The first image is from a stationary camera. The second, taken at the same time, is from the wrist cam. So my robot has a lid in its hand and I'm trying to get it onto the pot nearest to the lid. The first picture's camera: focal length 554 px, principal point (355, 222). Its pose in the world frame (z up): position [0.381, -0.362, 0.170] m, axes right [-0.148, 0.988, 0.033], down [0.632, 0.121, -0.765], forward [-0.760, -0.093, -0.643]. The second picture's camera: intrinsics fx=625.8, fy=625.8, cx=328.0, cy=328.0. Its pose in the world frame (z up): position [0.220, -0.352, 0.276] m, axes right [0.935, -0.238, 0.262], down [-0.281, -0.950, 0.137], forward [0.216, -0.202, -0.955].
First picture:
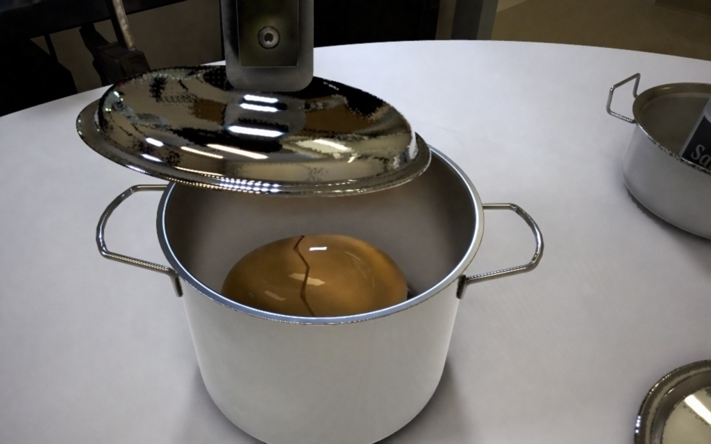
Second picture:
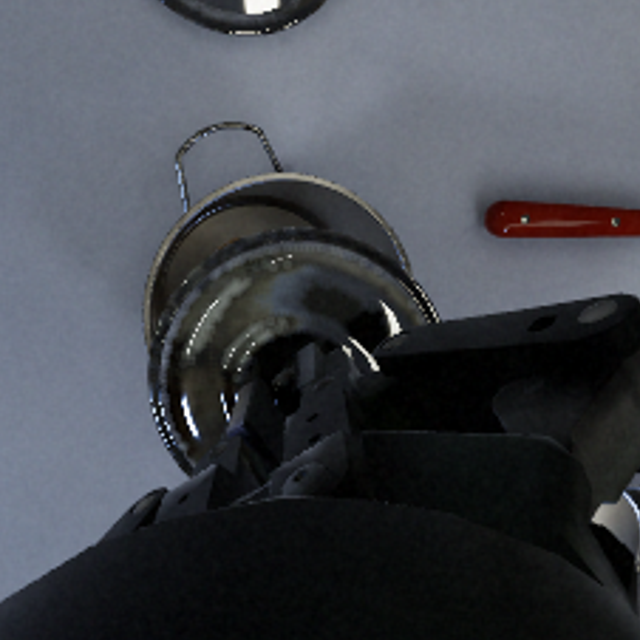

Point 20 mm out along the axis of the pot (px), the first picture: (322, 140)
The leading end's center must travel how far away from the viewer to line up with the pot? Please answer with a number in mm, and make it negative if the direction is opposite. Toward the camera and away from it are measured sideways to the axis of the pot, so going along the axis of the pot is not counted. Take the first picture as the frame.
-9.2
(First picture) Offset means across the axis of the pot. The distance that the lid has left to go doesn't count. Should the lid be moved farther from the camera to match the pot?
No
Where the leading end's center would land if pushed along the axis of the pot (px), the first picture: (268, 182)
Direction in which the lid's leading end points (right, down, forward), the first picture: [-0.14, 0.89, 0.43]
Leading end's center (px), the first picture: (264, 127)
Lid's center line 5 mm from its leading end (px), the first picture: (265, 110)
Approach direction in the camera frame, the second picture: [-0.26, -0.14, 0.96]
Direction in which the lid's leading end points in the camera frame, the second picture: [0.01, -0.14, 0.99]
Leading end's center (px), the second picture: (299, 381)
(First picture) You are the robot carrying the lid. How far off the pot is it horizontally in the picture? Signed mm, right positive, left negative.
-15.9 mm
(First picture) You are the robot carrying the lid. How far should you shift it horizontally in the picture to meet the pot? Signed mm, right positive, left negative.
+15.9 mm
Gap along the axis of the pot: 19.1 mm
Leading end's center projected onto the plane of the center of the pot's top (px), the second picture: (287, 369)
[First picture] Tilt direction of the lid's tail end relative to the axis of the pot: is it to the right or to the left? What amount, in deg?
Right, 7.8°
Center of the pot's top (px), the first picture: (322, 198)
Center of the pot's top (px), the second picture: (288, 315)
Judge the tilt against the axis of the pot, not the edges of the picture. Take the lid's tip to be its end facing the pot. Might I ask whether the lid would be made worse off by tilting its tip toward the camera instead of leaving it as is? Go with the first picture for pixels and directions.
Yes
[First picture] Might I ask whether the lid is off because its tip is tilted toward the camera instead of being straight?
Yes
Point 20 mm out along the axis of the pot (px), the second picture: (301, 323)
